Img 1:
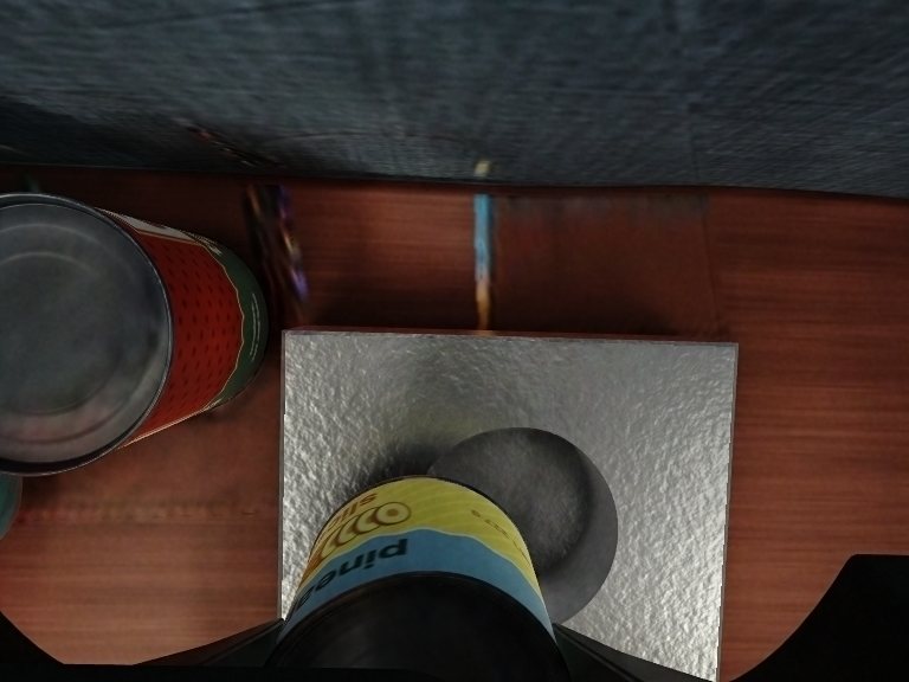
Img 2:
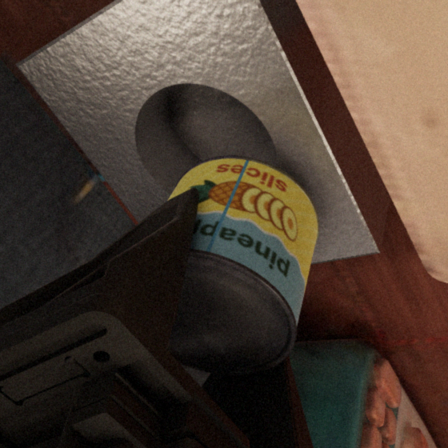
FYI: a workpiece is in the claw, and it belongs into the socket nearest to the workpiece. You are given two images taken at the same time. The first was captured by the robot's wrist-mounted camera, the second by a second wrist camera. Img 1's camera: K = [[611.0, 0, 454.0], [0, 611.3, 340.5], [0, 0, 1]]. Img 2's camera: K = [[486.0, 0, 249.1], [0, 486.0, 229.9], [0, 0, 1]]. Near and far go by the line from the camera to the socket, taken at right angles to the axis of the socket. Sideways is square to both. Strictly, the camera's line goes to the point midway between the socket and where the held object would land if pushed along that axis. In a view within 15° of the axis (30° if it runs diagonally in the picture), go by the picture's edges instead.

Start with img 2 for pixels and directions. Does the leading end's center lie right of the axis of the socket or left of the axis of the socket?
Right

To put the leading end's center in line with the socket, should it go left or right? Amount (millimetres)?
Left, 28.5 mm

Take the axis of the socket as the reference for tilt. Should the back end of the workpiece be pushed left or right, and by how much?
Left, 3°

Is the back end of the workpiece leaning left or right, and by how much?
Right, 3°

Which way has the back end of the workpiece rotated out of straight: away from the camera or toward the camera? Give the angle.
Toward the camera, 3°

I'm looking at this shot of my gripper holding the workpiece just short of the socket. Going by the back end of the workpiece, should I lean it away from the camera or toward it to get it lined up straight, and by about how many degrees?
Away from the camera, 3°

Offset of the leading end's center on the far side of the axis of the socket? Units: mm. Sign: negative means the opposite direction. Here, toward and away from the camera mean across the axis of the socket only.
7.6

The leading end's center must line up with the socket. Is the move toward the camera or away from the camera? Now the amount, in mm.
Toward, 7.6 mm

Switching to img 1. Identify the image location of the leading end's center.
[420, 584]

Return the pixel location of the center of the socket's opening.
[512, 532]

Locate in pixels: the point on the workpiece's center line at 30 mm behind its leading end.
[416, 652]

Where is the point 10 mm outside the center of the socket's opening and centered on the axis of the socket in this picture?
[517, 545]

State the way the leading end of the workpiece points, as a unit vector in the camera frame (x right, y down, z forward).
[-0.02, -0.13, 0.99]

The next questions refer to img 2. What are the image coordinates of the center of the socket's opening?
[204, 155]

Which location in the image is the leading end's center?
[244, 219]

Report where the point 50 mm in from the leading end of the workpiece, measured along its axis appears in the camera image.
[210, 308]

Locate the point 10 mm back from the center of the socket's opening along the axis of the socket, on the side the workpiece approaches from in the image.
[195, 168]

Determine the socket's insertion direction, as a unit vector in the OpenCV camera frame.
[0.30, -0.65, 0.70]

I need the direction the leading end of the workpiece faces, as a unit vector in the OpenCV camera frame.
[0.23, -0.65, 0.73]

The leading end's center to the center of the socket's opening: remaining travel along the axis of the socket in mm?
13.6 mm

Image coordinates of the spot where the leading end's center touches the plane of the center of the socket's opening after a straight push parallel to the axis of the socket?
[253, 200]

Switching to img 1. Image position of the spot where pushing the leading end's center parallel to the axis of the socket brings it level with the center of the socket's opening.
[421, 563]

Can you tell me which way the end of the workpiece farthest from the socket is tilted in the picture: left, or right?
Left

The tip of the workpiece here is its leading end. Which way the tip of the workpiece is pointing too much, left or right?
It points too much to the right.

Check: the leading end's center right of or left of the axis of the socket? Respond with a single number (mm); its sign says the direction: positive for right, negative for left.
-29.2

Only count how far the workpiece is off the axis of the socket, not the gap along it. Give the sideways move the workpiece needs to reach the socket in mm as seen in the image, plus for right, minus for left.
+29.2 mm
